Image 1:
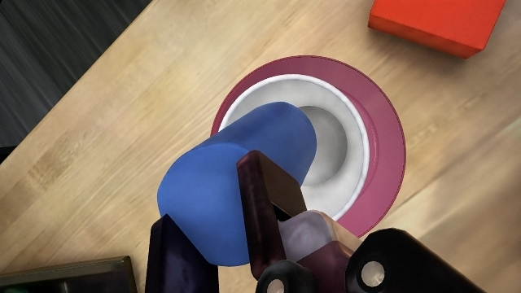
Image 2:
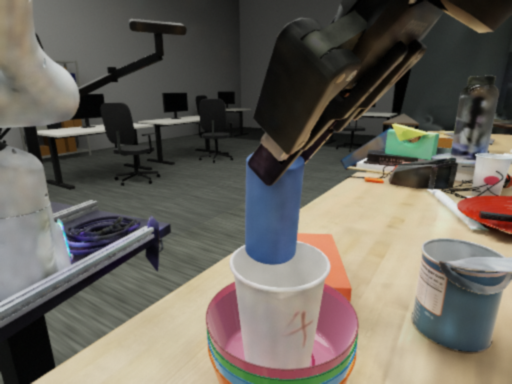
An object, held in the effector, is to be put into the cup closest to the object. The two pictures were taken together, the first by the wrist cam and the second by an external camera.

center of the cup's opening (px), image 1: (287, 157)
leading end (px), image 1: (275, 142)
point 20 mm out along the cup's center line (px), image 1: (280, 161)
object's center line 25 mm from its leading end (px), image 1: (263, 156)
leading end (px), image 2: (270, 248)
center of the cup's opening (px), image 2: (279, 260)
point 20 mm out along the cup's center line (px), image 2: (279, 236)
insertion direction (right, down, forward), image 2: [0.00, 0.96, 0.28]
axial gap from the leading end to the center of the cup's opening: 7 mm
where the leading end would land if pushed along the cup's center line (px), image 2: (270, 256)
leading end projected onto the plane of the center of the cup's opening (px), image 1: (278, 141)
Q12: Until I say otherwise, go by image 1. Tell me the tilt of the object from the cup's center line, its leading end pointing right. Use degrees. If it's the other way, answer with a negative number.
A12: 1
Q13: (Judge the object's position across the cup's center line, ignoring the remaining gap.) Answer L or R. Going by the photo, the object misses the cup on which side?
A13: L
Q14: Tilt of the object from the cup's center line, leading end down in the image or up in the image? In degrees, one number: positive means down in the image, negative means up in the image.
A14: -11
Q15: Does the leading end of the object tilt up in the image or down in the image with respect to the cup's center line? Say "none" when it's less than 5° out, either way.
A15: up
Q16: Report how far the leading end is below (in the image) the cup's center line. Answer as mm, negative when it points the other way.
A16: -8
